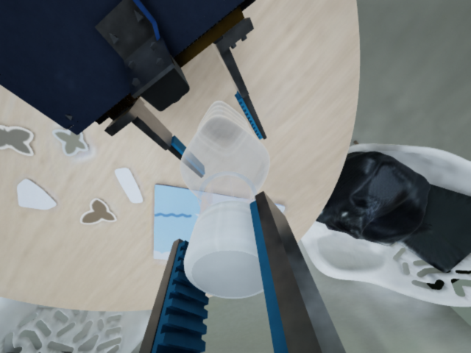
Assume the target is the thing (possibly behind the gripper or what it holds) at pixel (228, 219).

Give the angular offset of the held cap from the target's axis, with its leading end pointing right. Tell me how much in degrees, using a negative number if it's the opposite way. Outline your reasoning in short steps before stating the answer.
Leading end at [233, 227]
20 mm back along its center line: [231, 271]
If it were straight, that would be at [237, 270]
The difference has a component of 6.6 px left
At about 2.95 px/mm, that's 6.6 / 2.95 = 2.2 mm
Its back end leans asin(2.2 / 20) = 6° that way, so its leading end points right
Answer: 6

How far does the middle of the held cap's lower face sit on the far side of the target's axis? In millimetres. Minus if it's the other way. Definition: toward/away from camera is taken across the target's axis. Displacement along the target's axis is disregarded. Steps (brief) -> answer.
Leading end at [233, 227], target at [228, 219]
Gap along the axis ≈ 5.0 mm
Pushed straight on, it lands at [232, 219]
Its miss has a component of 0.0 px towards the camera
Scale that way ≈ 1.61 px/mm
Offset = 0.0 / 1.61 = 0.0 mm
Answer: 0.0

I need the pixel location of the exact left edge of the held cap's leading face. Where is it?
[198, 227]

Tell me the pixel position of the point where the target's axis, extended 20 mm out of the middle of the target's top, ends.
[231, 258]

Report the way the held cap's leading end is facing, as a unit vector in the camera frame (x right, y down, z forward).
[0.03, -0.48, 0.88]

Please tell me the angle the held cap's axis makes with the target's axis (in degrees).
6
